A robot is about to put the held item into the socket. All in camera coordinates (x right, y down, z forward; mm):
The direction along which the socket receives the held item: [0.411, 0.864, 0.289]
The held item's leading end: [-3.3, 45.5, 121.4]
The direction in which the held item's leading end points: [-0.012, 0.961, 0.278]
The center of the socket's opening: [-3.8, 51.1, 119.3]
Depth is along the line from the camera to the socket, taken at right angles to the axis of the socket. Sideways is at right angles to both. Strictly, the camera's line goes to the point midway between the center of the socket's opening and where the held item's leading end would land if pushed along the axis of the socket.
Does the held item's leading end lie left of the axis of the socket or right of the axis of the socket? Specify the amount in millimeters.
right, 3.5 mm

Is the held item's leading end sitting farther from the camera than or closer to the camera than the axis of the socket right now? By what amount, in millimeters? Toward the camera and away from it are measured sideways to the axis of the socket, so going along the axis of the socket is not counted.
farther, 2.7 mm

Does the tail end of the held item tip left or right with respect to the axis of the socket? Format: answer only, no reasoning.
right
